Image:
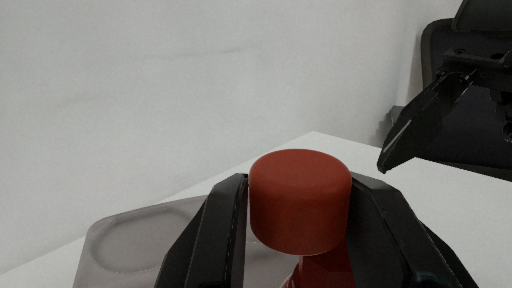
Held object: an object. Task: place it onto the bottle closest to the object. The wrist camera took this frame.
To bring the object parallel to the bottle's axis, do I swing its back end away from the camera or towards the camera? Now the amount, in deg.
away, 1 degree

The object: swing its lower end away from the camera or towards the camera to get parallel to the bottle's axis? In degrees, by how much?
towards, 1 degree

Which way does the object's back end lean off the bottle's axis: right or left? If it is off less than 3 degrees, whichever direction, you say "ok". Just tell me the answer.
ok

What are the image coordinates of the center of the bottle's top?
(337,245)

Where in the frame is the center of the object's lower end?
(297,222)

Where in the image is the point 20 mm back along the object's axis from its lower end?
(299,167)

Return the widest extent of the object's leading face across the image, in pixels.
96 px

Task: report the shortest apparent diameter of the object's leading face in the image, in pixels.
59 px

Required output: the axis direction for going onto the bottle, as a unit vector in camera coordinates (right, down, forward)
[0.00, 0.93, 0.38]

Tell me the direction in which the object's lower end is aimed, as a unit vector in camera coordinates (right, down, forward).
[0.02, 0.92, 0.40]

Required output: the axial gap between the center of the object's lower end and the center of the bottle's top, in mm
8.9 mm

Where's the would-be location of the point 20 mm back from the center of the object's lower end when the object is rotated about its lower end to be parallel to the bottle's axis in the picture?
(300,166)

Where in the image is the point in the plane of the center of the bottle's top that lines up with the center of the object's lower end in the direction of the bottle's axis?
(296,244)
